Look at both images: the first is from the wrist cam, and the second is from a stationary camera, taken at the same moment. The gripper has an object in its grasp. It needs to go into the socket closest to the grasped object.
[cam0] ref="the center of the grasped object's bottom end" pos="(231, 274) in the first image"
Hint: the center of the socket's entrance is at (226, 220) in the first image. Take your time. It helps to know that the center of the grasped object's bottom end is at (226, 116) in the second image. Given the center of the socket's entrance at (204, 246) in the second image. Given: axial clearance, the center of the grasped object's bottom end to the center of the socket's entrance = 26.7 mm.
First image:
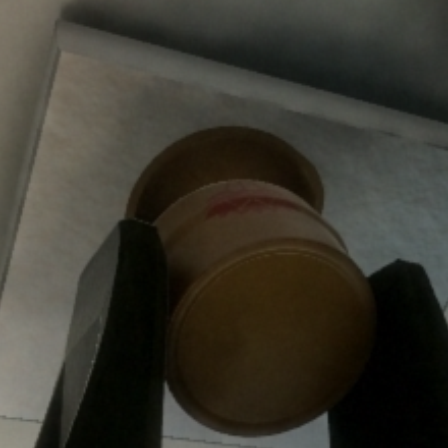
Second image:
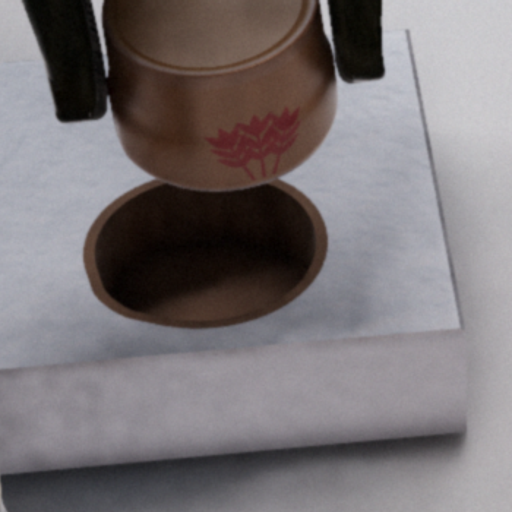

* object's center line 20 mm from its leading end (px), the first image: (269, 334)
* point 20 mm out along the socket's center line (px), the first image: (247, 270)
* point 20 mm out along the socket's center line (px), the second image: (195, 146)
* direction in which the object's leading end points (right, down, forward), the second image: [0.06, 0.66, 0.75]
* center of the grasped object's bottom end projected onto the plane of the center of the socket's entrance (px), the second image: (237, 252)
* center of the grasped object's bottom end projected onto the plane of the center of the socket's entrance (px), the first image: (204, 205)

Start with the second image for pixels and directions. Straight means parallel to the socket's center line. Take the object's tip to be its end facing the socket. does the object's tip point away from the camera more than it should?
yes

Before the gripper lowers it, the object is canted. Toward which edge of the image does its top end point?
Left

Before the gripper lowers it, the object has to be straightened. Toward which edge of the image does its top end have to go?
Right

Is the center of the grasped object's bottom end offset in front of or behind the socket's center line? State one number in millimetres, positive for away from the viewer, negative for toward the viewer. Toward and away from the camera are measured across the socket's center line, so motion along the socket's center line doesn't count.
-2.0

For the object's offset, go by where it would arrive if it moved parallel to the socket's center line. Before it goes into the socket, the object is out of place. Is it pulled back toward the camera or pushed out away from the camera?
Pulled back
